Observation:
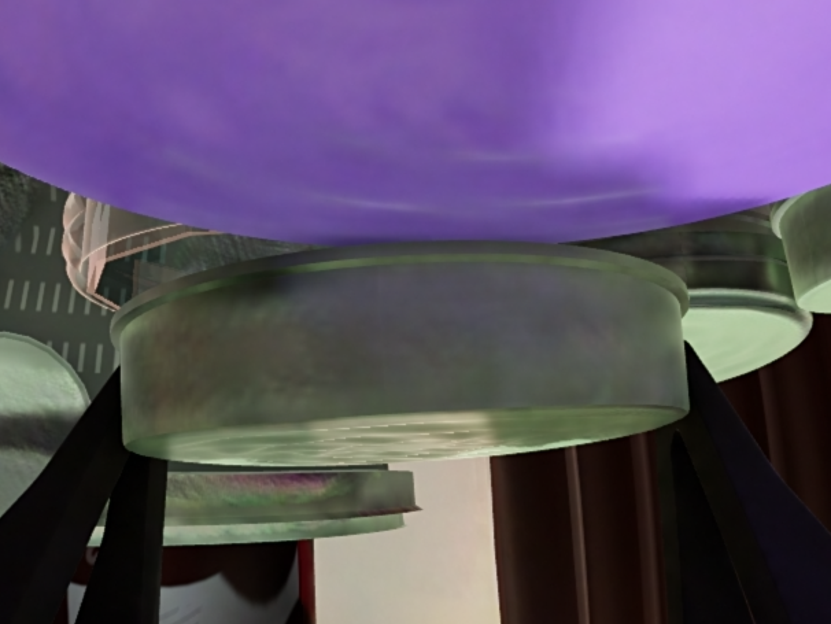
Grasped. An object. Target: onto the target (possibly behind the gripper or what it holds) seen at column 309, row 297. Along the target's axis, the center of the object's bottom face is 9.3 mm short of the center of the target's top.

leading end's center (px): [400, 336]
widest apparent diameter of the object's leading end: 576 px
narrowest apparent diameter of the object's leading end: 140 px
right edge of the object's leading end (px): [666, 321]
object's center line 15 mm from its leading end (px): [406, 423]
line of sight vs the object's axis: 78 degrees
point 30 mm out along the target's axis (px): [312, 461]
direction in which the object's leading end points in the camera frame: [-0.06, -0.95, 0.31]
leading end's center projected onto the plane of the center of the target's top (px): [399, 284]
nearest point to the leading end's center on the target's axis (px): [310, 347]

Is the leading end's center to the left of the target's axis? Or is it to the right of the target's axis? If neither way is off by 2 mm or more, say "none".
right

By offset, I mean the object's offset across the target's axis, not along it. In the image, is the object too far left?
No

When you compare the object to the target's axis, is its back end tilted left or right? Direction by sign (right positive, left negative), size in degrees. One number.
1

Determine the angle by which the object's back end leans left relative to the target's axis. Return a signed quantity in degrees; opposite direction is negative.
-1

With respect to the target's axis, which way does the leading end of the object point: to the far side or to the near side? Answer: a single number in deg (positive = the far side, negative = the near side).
2

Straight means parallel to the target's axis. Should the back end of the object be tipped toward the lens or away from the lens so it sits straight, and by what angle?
Away from the lens, 2°

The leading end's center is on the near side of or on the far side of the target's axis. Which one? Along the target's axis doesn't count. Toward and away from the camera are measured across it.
near side
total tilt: 2 degrees
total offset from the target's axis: 1.81 cm
